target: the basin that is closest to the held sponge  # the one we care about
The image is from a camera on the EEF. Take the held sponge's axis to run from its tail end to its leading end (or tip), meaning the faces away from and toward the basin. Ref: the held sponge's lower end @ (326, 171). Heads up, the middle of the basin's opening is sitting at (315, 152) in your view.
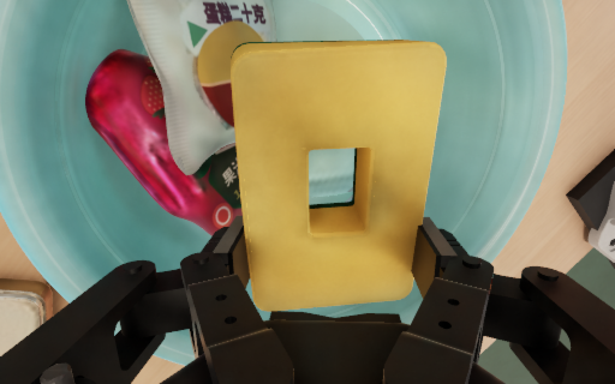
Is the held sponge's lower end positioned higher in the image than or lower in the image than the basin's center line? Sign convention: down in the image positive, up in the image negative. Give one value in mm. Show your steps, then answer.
Leading end at (326, 171), basin at (315, 152)
Gap along the axis ≈ 15.3 mm
Pushed straight in, it lands at (316, 160)
Its miss has a component of 8.6 px down in the image
Scale that way ≈ 2.17 px/mm
Offset = 8.6 / 2.17 = 4.0 mm
So: 4.0

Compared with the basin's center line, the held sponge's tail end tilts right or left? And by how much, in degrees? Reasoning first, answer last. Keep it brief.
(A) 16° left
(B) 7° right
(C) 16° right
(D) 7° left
Leading end at (326, 171)
20 mm back along its center line: (335, 195)
If it were straight, that would be at (341, 189)
The difference has a component of 6.4 px left
At about 2.66 px/mm, that's 6.4 / 2.66 = 2.4 mm
Its tail end leans asin(2.4 / 20) = 7° that way, so its leading end points right
So: D

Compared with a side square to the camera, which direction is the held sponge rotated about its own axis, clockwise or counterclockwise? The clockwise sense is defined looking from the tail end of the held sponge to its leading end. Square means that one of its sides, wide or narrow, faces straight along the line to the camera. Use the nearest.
clockwise

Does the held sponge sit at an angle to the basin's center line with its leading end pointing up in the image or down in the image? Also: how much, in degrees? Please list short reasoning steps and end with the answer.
Leading end at (326, 171)
20 mm back along its center line: (335, 195)
If it were straight, that would be at (341, 189)
The difference has a component of 5.6 px down in the image
At about 2.57 px/mm, that's 5.6 / 2.57 = 2.2 mm
Its tail end leans asin(2.2 / 20) = 6° that way, so its leading end points up in the image
So: up, 6°

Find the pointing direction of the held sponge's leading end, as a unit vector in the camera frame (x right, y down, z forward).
[-0.12, -0.47, 0.87]
